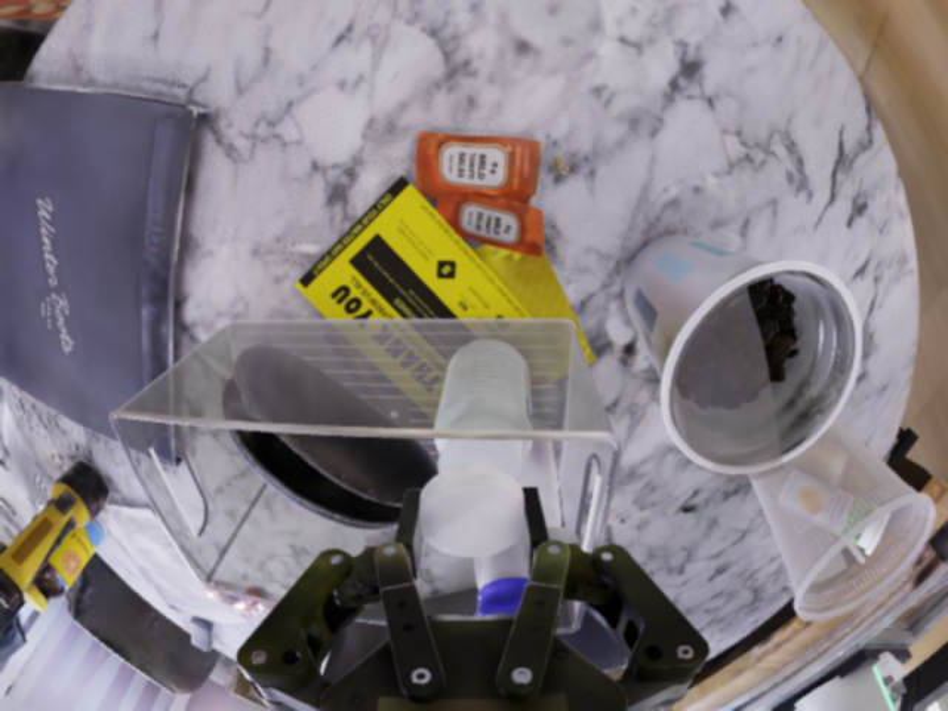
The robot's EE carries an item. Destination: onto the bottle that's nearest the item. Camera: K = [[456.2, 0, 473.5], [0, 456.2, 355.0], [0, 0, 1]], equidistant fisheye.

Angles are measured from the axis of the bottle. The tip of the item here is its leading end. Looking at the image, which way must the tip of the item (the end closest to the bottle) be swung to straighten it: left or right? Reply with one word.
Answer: right
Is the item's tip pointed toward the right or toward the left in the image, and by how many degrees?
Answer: Toward the left, 5°
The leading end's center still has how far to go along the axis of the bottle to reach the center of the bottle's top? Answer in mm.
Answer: 25.2 mm
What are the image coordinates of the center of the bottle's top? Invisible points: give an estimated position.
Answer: [479, 469]
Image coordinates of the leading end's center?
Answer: [472, 505]
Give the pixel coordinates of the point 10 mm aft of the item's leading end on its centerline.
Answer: [472, 521]
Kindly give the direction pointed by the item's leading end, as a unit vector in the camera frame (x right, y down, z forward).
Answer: [-0.02, -0.42, 0.91]
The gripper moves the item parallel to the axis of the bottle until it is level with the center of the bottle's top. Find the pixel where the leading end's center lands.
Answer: [475, 469]
